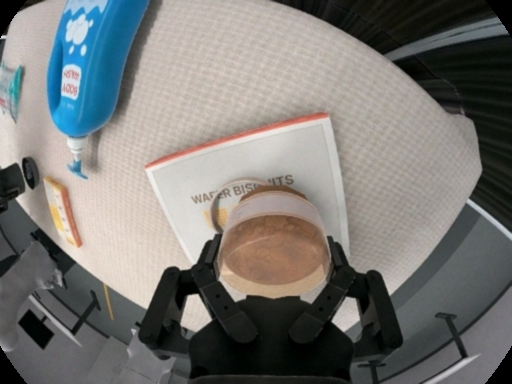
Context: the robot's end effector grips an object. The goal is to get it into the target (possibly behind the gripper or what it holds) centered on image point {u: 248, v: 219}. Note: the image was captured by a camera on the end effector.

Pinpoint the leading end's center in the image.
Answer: [273, 219]
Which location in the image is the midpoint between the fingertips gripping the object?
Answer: [273, 241]
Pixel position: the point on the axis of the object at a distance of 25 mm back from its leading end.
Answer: [274, 238]
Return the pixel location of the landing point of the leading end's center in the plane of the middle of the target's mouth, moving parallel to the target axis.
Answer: [274, 214]
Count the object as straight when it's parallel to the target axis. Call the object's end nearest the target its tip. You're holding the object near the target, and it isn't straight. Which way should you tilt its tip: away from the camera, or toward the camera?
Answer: away
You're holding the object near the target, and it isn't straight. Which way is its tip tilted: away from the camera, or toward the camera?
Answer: toward
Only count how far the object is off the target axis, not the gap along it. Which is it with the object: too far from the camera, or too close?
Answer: Too close to the camera, 10.5 mm.
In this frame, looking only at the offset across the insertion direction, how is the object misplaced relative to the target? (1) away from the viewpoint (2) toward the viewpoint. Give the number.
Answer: 2
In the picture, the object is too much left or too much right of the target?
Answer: Too much right
